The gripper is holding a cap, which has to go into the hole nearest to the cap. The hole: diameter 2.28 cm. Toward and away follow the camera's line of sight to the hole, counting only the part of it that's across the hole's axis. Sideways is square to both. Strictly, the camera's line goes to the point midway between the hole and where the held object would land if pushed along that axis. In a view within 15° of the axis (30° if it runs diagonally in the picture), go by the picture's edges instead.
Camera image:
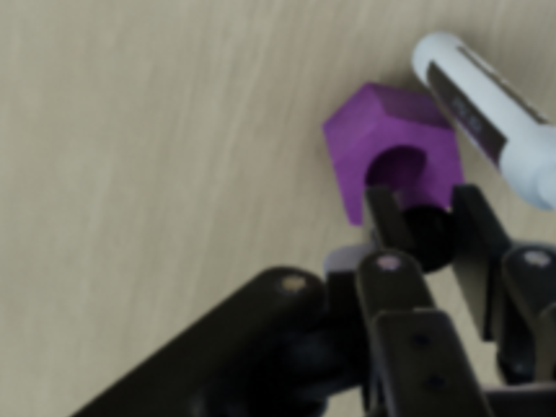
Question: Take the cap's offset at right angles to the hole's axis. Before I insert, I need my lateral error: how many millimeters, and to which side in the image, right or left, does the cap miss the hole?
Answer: 1.6 mm, left

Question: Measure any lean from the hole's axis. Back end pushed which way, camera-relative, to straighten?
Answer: Away from the camera.
